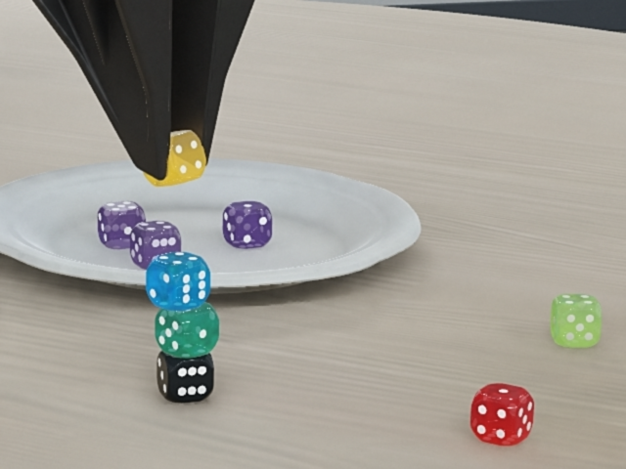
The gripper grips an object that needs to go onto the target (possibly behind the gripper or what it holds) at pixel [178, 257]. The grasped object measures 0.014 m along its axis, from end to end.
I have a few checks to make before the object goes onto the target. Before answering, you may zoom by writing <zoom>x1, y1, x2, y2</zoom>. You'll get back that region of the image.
<zoom>110, 110, 300, 300</zoom>
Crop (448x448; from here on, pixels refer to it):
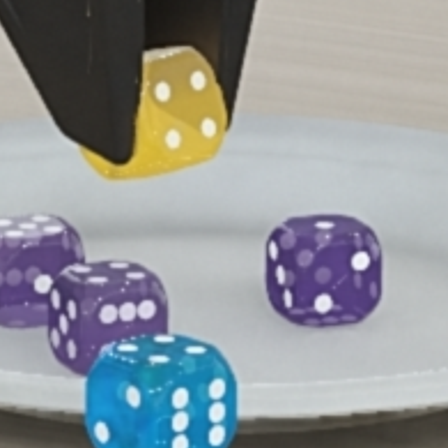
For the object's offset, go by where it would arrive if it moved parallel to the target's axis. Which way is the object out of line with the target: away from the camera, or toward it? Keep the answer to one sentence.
It is out of line away from the camera.
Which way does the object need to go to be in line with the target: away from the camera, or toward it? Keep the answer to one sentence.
It needs to go toward the camera.
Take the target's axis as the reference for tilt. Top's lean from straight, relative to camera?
8.4° away from the camera.
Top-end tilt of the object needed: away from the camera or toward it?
The top end needs tilting 8.4° toward the camera.
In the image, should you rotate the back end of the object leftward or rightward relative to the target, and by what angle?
Rightward, 13.1°
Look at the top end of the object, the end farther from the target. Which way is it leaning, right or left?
Left
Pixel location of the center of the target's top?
(161, 348)
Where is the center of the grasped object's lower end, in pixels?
(161, 168)
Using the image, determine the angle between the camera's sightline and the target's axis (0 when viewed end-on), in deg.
73.3°
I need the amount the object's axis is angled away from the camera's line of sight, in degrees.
83.6°
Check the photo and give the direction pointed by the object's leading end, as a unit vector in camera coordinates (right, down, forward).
[0.21, 0.97, 0.14]
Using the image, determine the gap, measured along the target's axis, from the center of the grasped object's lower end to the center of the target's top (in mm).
19.8 mm
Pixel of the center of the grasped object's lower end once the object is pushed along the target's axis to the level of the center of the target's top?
(159, 323)
